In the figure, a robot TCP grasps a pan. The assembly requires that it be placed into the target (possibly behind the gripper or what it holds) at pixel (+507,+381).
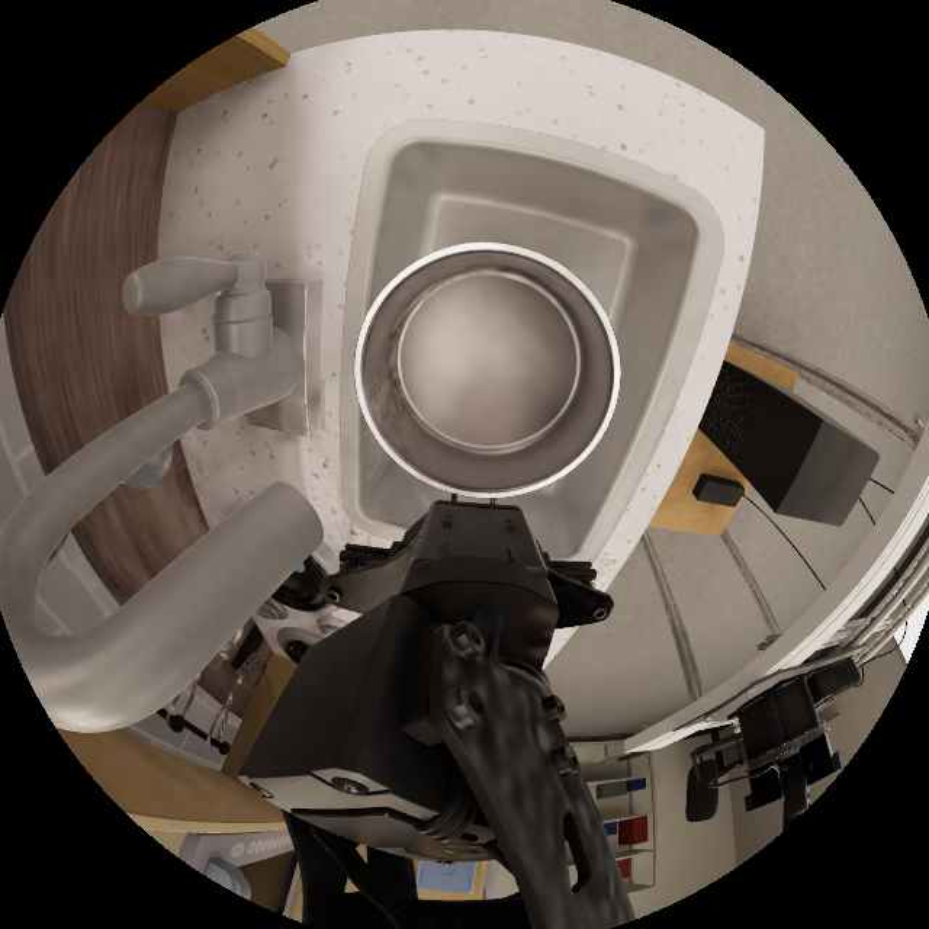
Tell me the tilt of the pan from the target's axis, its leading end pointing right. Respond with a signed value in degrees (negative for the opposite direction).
-2

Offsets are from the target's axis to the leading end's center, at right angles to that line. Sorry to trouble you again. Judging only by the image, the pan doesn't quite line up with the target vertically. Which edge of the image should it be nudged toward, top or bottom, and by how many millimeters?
Bottom, 14.3 mm

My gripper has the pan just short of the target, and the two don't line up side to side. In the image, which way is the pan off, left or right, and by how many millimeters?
Left, 9.0 mm

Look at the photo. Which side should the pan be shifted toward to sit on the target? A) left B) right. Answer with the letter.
B

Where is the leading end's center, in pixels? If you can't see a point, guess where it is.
(488,365)

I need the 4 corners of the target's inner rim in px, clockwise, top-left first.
(392,139), (706,216), (572,565), (357,519)

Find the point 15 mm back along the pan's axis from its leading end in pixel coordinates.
(487,373)

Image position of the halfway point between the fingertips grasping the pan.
(469,530)

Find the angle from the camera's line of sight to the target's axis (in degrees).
17

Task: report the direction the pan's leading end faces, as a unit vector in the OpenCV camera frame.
[0.09, -0.49, 0.87]

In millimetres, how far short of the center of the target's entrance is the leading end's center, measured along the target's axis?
Can't tell exactly at this size: about 20 to 39 mm. A closer look would help.

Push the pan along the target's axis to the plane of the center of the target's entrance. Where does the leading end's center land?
(490,353)

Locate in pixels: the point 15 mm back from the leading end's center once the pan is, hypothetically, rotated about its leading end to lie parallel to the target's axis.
(485,374)

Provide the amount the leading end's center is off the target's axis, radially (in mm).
16.9
